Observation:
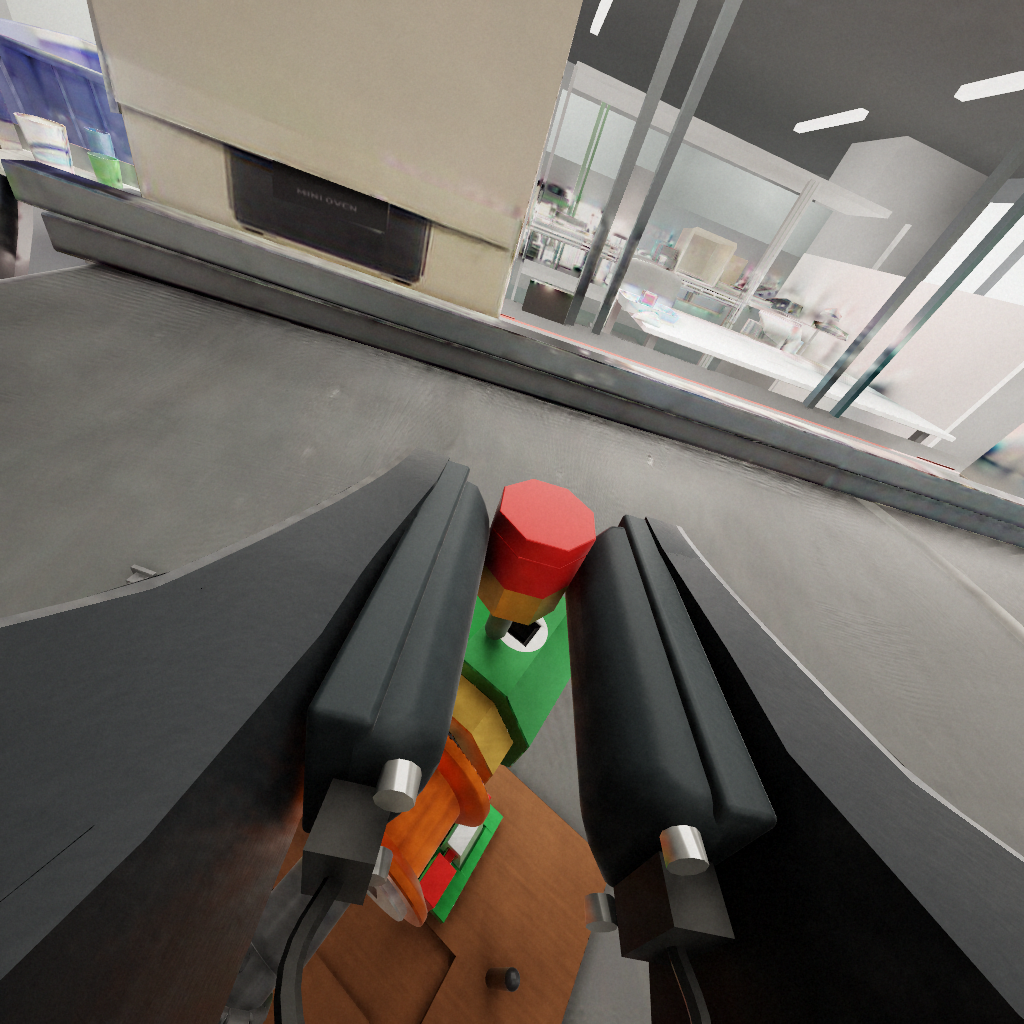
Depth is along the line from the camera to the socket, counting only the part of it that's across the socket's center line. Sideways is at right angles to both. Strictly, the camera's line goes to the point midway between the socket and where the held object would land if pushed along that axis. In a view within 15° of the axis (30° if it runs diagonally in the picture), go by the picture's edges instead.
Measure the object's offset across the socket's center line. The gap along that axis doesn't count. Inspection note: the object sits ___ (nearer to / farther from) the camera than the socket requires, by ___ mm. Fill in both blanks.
Nearer to, 6.0 mm
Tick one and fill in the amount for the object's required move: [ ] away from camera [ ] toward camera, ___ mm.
Away from camera, 6.0 mm
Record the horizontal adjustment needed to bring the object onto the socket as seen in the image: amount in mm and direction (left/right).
4.7 mm right
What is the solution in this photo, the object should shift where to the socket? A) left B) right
B
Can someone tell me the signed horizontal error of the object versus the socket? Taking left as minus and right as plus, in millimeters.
-4.7 mm
